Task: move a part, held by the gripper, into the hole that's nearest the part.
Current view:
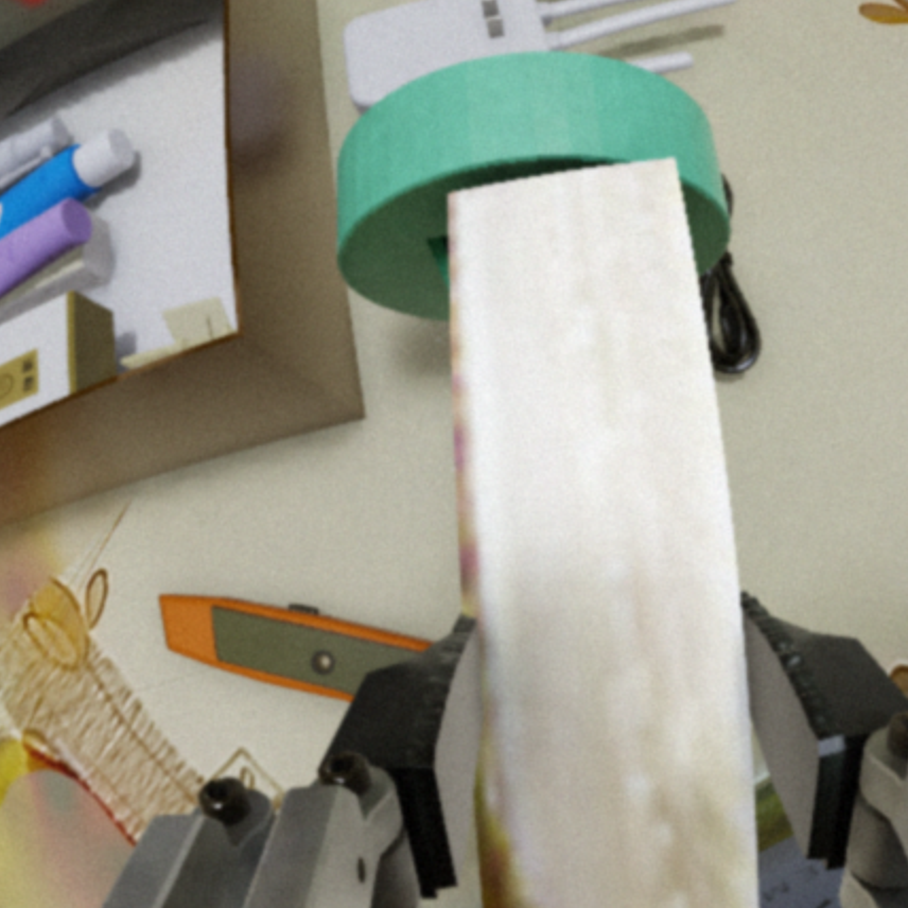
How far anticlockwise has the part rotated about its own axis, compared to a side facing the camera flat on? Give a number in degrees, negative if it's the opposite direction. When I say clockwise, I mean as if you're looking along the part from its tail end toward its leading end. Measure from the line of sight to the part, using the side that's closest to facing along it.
+6
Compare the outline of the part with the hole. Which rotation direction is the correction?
Clockwise
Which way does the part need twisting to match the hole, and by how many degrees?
Clockwise, 8°
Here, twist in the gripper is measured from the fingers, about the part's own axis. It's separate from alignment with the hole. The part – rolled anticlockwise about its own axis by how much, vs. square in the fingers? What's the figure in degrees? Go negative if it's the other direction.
+8
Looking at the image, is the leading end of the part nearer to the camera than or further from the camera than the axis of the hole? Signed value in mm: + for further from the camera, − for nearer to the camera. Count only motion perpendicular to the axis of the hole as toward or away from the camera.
-33.3
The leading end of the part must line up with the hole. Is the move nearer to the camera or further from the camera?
further
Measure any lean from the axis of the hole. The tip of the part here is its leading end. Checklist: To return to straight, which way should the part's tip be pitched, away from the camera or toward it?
The tip should be pitched 9° toward the camera.
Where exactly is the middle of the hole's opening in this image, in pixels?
[535, 259]
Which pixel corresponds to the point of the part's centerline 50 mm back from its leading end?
[593, 427]
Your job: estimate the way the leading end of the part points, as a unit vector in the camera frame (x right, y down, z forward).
[-0.07, -0.99, 0.10]
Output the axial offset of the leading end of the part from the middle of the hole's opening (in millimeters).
6.5 mm
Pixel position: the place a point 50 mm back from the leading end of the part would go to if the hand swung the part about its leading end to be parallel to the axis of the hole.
[595, 437]
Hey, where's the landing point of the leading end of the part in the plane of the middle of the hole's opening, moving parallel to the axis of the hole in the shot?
[570, 196]
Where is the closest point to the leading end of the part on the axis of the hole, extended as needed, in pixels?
[537, 281]
